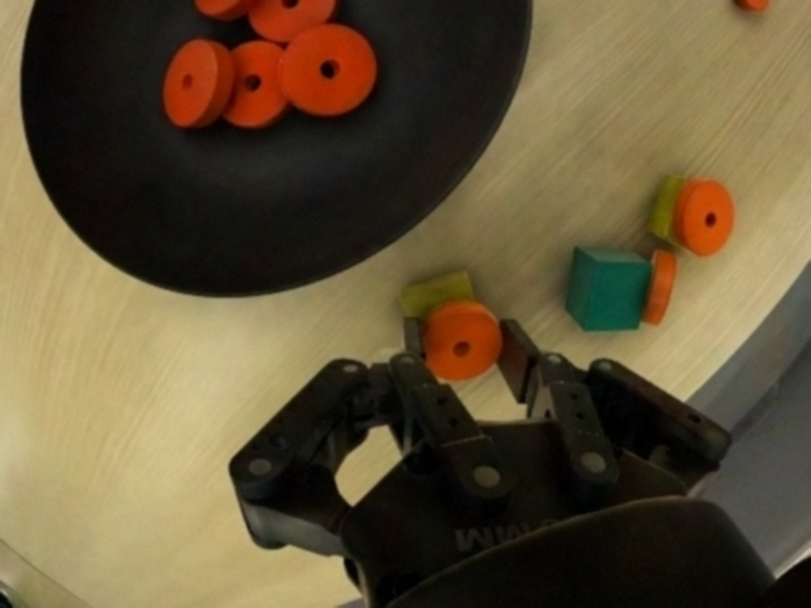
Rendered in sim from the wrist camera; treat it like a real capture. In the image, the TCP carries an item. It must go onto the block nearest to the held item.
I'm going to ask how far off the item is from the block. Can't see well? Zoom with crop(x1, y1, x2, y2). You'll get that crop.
crop(350, 210, 550, 410)
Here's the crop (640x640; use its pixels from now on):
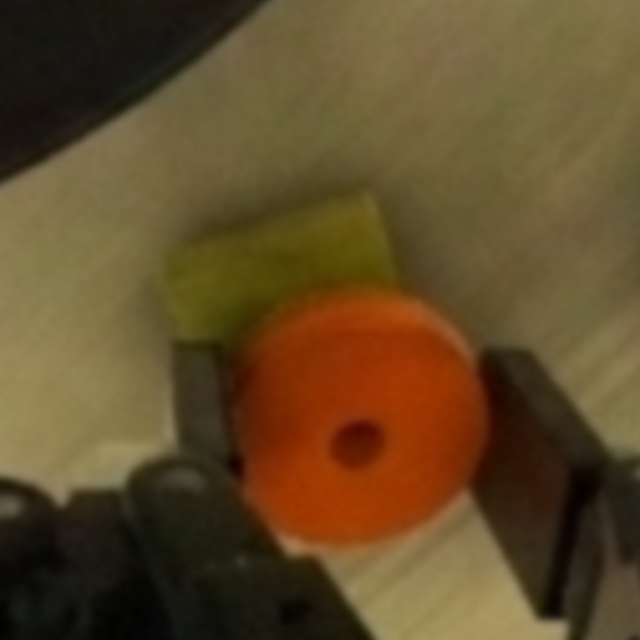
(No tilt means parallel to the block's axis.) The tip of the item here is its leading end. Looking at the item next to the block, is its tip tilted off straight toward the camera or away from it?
Its tip is tilted off toward the camera.
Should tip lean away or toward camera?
away
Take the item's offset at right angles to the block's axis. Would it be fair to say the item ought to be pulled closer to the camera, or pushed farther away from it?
pulled
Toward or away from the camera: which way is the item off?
Away from the camera
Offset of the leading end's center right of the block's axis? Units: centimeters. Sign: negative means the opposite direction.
0.40
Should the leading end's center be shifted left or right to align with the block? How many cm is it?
left, 0.40 cm
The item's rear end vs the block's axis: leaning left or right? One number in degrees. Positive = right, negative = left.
0
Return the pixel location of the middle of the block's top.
(301, 345)
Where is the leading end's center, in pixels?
(345, 401)
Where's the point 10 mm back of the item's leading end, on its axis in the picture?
(357, 442)
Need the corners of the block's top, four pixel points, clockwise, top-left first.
(157, 286), (380, 213), (435, 400), (227, 467)
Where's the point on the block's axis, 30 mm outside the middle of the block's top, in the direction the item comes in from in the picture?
(327, 455)
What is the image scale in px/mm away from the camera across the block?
6.4
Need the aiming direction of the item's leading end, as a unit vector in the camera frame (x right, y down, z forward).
[-0.04, -0.47, 0.88]
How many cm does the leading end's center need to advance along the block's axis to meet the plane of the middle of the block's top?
0.38 cm
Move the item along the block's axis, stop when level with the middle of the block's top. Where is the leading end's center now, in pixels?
(342, 389)
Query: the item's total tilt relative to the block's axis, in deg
5 degrees
